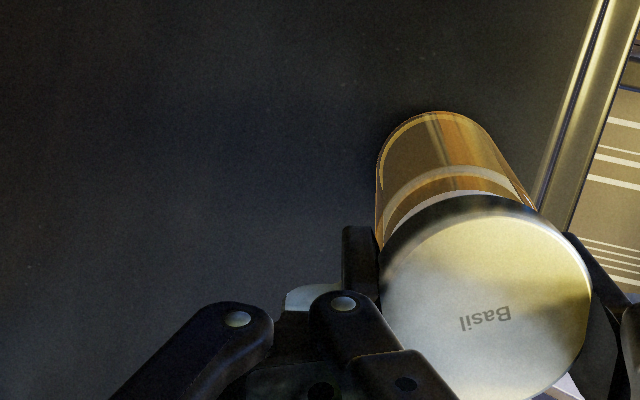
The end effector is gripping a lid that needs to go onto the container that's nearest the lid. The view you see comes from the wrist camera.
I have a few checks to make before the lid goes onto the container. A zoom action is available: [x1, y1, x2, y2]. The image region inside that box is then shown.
[280, 80, 600, 400]
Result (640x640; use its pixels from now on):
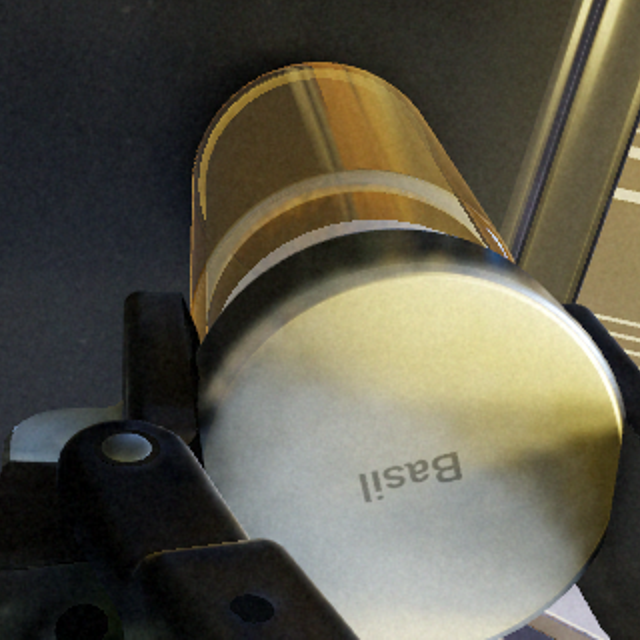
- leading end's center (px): [382, 421]
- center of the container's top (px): [358, 336]
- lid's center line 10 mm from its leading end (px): [403, 462]
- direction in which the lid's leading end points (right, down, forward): [0.00, -0.29, 0.96]
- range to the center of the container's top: 18.0 cm
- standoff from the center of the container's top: 0.0283 m
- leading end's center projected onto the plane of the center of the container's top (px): [354, 322]
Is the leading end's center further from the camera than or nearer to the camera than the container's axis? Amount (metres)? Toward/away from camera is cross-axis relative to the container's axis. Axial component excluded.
0.0019 m nearer
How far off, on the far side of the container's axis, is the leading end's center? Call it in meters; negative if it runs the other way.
-0.0019
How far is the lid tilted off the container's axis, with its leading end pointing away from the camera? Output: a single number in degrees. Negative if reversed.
0
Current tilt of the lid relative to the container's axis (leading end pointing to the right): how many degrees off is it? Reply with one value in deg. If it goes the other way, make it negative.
-5
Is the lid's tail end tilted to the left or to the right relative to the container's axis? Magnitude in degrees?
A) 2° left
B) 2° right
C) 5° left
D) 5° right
D
